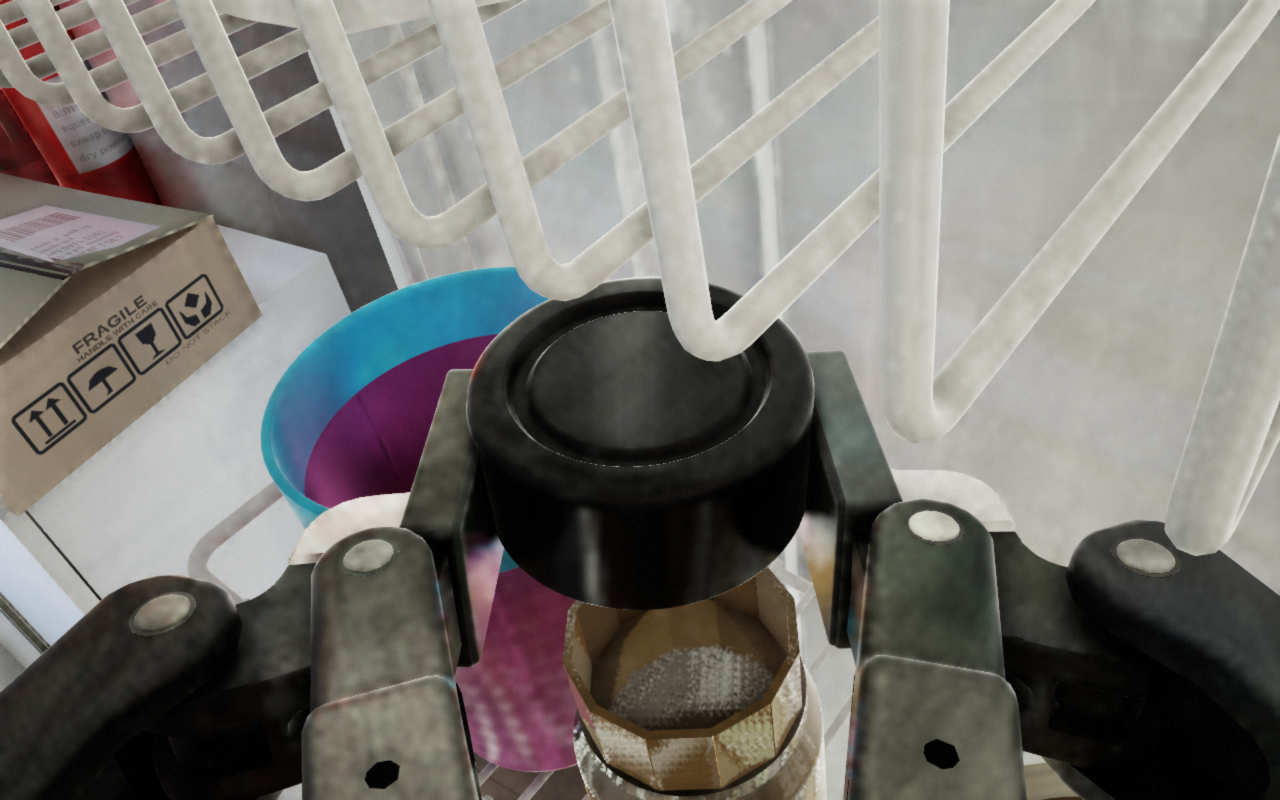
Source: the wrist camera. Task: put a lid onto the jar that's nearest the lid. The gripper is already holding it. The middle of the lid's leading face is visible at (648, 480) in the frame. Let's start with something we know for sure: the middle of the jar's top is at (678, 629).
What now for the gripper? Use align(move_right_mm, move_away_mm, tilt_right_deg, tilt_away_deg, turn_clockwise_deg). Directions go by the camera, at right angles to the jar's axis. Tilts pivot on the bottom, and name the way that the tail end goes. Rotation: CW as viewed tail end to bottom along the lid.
align(0.3, -1.8, -4, 1, 0)
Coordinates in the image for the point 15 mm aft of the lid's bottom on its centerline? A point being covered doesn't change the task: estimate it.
(641, 400)
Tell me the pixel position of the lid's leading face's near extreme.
(671, 610)
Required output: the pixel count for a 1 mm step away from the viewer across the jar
5.3
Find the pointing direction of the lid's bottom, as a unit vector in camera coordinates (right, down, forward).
[0.07, 0.74, 0.67]
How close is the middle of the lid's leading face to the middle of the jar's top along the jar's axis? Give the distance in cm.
3.2 cm
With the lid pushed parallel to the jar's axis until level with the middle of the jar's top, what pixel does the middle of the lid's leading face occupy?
(674, 620)
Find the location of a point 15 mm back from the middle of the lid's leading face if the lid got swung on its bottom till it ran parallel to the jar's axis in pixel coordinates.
(633, 400)
